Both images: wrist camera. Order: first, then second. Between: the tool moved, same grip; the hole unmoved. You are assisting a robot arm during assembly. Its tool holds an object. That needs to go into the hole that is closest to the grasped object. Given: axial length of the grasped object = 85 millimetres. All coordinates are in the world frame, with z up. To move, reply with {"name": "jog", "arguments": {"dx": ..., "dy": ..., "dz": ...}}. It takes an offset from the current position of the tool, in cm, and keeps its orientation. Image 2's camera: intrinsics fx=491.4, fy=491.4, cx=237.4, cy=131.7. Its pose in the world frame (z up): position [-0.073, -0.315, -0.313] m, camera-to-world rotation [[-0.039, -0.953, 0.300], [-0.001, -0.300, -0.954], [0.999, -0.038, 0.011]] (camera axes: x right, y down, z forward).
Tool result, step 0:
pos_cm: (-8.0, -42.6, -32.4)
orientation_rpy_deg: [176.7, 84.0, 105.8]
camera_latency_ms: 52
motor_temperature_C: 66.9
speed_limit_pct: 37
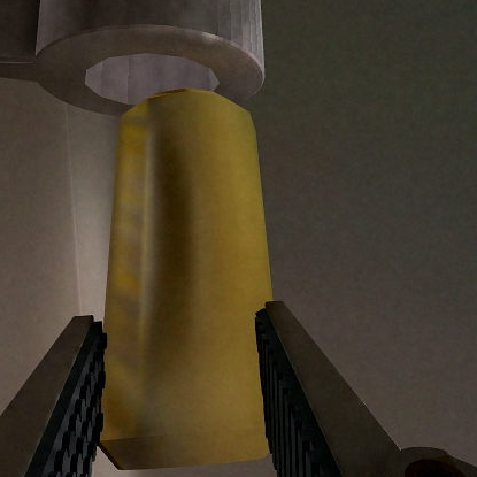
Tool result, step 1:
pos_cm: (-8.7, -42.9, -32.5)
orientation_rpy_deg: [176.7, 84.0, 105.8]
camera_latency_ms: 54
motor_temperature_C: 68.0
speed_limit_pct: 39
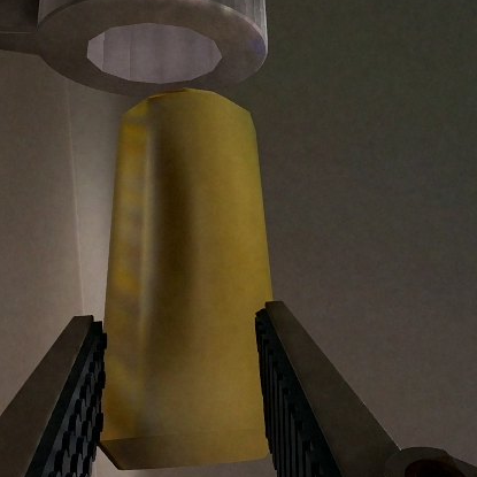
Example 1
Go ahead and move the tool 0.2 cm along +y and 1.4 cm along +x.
{"name": "jog", "arguments": {"dx": 1.4, "dy": 0.2, "dz": 0.0}}
